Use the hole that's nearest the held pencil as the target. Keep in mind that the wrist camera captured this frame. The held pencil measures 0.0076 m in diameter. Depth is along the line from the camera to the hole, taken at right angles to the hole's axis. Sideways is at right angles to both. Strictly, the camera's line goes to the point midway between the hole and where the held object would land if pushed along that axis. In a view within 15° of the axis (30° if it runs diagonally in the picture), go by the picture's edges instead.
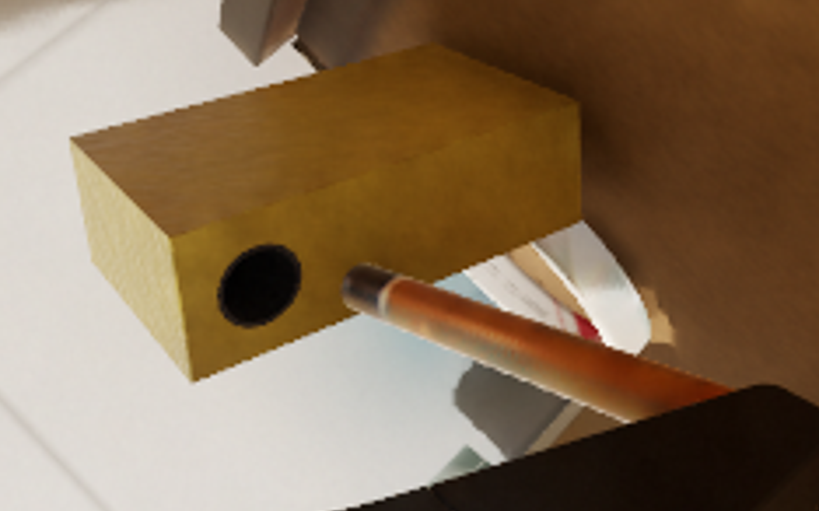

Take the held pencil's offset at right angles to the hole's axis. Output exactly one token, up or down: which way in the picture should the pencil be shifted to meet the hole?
down
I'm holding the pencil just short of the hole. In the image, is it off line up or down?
up
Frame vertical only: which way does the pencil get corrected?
Toward the bottom
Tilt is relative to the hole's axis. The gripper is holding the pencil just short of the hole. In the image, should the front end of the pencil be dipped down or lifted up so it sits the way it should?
up
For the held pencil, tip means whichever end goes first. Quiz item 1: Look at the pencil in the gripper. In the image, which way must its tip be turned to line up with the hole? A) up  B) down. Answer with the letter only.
A
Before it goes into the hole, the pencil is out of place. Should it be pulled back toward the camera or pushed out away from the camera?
Pulled back
